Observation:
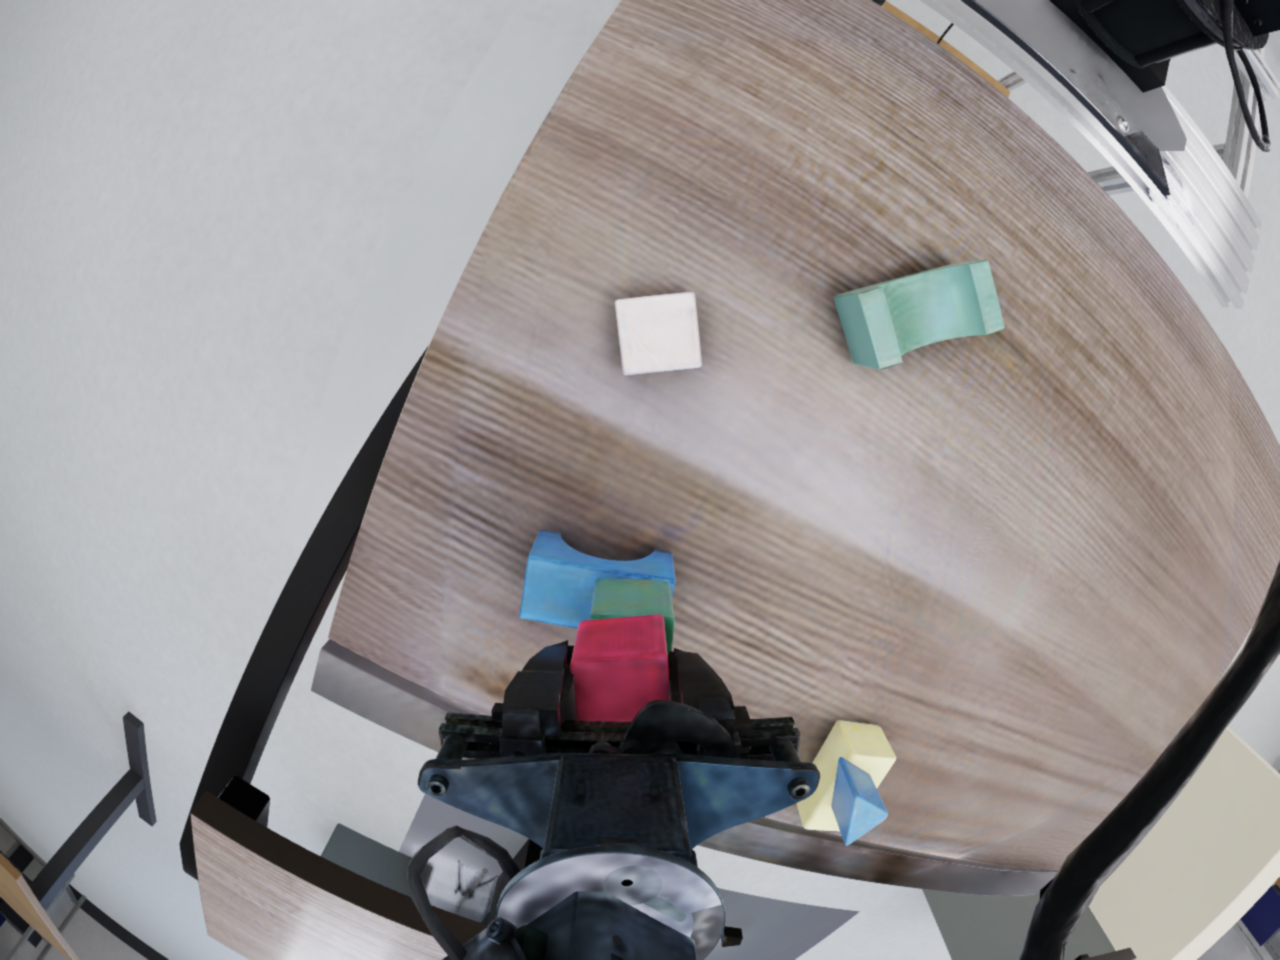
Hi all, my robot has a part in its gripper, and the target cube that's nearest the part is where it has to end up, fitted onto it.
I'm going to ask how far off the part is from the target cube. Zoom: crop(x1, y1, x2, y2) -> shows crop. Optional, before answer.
crop(520, 560, 700, 740)
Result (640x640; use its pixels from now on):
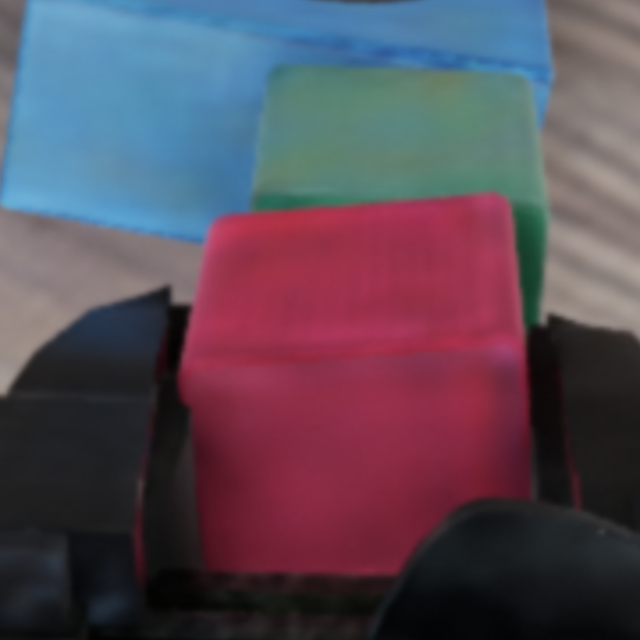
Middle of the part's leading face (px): (369, 333)
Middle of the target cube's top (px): (394, 323)
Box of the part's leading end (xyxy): [204, 186, 525, 468]
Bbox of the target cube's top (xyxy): [245, 189, 553, 446]
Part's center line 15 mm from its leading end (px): (367, 412)
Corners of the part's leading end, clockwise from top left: (204, 206), (509, 186), (525, 450), (237, 468)
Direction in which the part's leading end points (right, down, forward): [-0.02, -0.21, 0.98]
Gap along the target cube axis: 1.6 mm
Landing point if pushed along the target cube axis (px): (369, 325)
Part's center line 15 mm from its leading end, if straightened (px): (365, 420)
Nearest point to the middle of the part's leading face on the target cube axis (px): (394, 332)

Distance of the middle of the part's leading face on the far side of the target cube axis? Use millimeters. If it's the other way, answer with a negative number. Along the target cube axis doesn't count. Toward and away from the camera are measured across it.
0.2

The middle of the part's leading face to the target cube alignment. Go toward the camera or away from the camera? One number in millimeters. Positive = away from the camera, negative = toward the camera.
-0.2

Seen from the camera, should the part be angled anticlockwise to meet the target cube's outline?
No

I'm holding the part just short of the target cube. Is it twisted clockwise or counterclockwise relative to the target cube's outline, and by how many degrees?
Counterclockwise, 6 degrees.

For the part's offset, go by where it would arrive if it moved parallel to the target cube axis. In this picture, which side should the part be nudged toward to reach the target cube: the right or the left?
It should be nudged toward the right.

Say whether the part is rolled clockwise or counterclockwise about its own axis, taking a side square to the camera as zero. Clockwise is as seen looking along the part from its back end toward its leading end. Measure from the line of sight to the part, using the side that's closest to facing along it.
Counterclockwise

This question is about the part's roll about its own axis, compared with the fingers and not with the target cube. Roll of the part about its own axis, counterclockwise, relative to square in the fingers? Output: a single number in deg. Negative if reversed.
5

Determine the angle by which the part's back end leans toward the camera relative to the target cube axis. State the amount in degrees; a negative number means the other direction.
4

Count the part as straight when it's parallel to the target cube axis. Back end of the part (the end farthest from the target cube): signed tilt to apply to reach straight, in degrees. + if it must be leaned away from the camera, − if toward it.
4°
